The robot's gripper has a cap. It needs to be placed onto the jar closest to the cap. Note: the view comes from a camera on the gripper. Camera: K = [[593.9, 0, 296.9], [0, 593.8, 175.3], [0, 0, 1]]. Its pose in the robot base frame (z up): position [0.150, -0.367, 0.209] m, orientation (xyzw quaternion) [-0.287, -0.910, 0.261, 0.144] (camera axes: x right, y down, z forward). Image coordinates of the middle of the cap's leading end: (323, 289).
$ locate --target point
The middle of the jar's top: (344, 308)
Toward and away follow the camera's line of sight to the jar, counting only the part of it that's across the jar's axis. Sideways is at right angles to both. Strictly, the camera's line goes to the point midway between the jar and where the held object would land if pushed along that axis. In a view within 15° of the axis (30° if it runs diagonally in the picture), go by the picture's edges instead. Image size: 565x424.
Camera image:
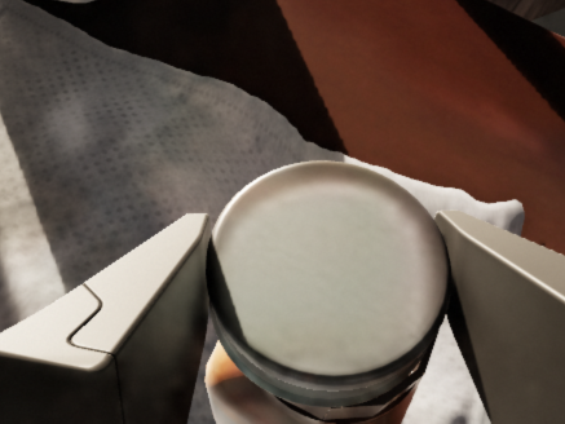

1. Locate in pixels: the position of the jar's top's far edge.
(375, 232)
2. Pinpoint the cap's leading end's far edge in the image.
(361, 202)
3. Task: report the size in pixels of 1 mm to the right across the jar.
5.4
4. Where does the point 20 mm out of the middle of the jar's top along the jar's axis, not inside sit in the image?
(366, 261)
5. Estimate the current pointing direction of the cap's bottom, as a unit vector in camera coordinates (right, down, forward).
[-0.05, 0.57, 0.82]
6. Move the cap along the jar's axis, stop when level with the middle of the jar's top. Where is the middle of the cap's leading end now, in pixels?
(321, 293)
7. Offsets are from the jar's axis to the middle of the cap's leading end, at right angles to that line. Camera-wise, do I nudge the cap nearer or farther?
nearer
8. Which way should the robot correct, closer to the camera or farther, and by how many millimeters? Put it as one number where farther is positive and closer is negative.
-0.8 mm
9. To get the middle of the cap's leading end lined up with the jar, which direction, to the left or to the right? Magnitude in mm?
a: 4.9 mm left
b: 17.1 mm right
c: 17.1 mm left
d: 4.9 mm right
d
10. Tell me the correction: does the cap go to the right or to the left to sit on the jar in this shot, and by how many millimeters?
To the right, 4.9 millimeters
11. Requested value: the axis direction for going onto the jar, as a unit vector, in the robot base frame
[0.00, 0.00, -1.00]
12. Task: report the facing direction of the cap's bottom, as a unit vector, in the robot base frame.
[-0.04, 0.05, -1.00]
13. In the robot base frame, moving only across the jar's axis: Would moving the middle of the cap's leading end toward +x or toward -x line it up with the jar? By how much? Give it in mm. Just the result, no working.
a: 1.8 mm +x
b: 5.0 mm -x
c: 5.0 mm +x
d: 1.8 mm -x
d
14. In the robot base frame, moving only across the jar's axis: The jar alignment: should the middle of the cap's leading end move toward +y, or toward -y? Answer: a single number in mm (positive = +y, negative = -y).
4.7
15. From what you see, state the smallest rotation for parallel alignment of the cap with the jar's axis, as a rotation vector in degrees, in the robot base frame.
[-3, -2, 0]
